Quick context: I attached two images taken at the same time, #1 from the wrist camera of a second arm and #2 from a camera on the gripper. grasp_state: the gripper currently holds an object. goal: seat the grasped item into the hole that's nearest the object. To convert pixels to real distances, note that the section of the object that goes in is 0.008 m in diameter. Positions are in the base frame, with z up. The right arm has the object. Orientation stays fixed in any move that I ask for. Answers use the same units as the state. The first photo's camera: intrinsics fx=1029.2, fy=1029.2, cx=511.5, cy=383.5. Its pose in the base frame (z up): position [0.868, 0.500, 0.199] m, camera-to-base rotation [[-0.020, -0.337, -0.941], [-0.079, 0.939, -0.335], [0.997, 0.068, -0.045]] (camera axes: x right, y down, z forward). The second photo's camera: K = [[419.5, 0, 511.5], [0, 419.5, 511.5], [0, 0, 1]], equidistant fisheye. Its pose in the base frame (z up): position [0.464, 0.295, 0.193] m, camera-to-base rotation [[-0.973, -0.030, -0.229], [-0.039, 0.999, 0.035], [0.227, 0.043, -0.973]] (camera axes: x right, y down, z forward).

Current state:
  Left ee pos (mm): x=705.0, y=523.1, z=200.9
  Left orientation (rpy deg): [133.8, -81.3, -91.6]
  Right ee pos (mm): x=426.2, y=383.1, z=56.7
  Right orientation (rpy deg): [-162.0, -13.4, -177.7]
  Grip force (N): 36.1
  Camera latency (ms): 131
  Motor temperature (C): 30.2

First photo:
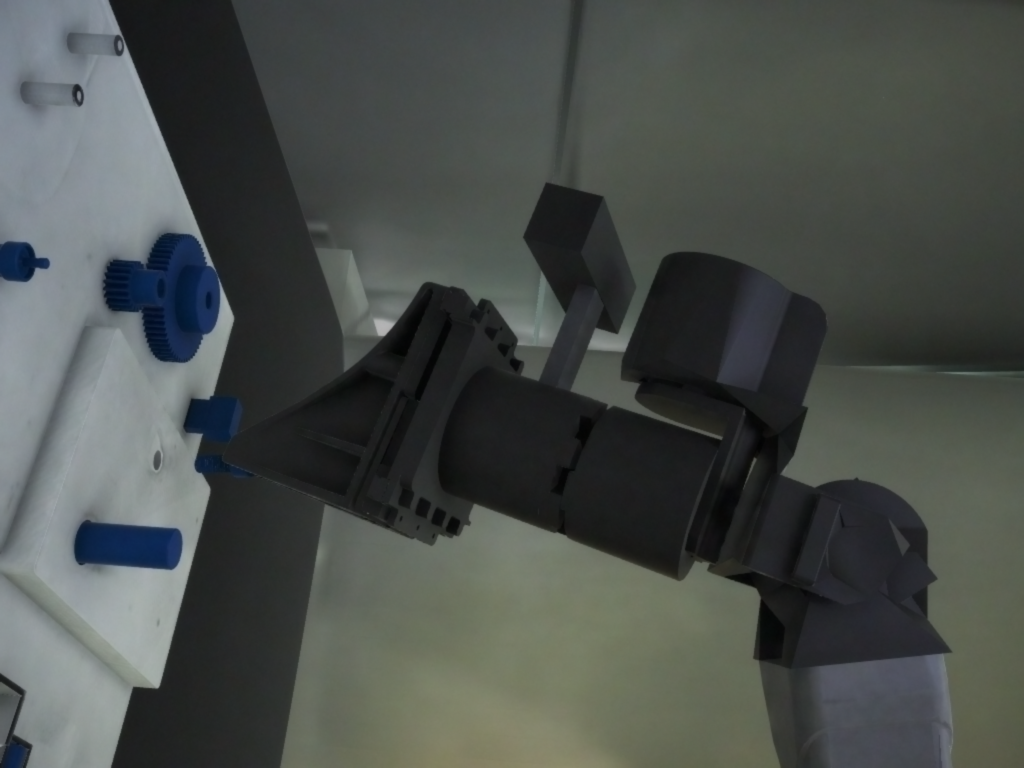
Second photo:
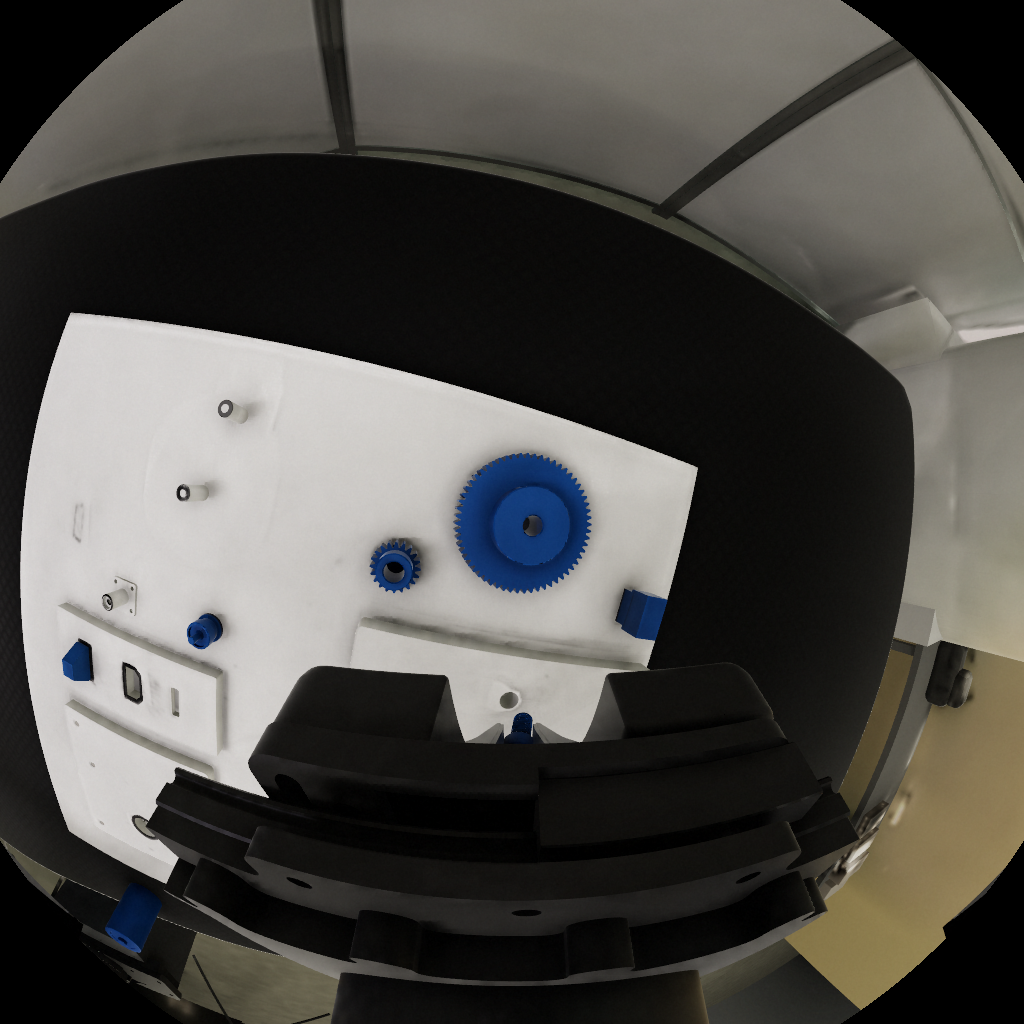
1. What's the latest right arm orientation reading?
[-162.0, -13.4, -177.7]
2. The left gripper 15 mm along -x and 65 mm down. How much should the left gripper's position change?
x=-15.0, y=0.0, z=-65.0
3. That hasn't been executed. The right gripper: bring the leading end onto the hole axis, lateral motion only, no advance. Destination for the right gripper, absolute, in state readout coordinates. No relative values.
x=428.0, y=383.2, z=56.7
